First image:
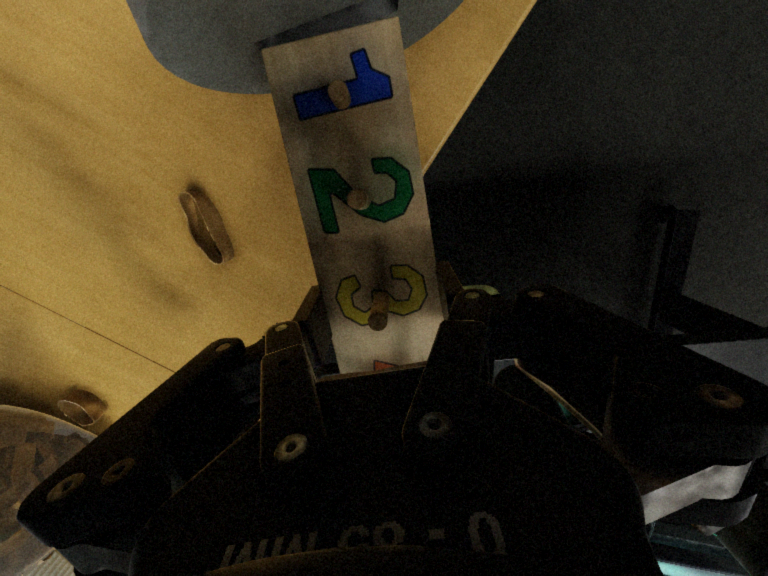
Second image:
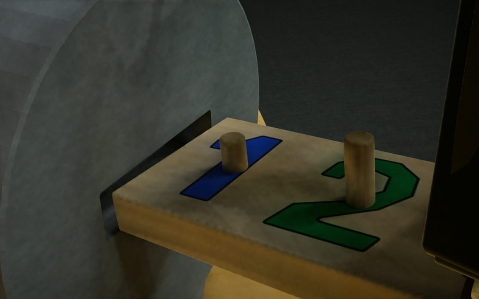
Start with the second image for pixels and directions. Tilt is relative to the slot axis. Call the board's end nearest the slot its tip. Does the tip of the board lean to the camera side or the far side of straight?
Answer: It leans to the far side, by 8°.
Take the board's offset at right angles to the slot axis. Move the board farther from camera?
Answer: Yes
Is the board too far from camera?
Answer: No
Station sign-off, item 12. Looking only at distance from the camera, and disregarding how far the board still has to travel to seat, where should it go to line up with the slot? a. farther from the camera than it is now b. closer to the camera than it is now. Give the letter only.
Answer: a
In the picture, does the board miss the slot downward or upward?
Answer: It misses upward in the picture.
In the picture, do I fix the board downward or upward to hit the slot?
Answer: Fix it downward in the picture.
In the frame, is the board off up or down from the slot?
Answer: up
